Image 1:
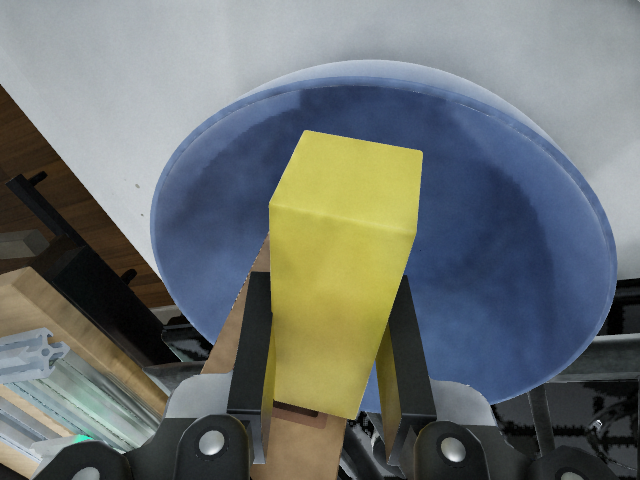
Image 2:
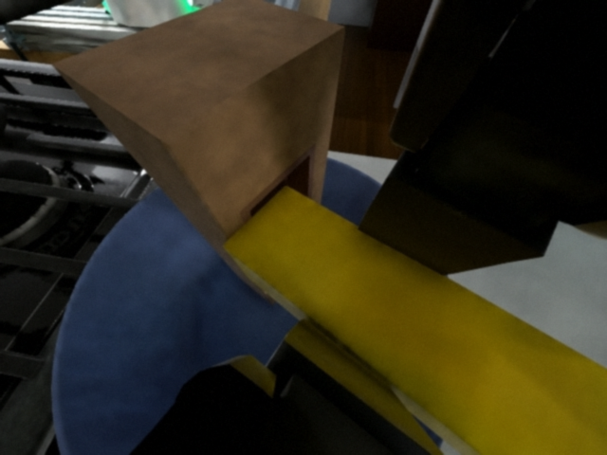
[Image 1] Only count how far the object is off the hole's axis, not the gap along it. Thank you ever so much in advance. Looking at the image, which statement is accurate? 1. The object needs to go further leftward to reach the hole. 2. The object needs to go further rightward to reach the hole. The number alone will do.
1

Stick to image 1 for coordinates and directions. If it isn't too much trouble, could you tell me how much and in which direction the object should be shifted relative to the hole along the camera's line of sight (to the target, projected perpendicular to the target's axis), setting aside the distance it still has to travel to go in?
1 mm away from the camera

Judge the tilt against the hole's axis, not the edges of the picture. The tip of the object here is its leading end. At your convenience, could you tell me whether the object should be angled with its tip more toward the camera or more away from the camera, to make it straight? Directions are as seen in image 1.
Toward

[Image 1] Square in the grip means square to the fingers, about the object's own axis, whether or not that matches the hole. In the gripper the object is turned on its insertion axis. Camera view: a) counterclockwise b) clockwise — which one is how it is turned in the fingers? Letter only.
b

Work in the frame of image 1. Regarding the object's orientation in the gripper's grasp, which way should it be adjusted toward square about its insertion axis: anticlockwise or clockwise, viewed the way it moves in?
Anticlockwise
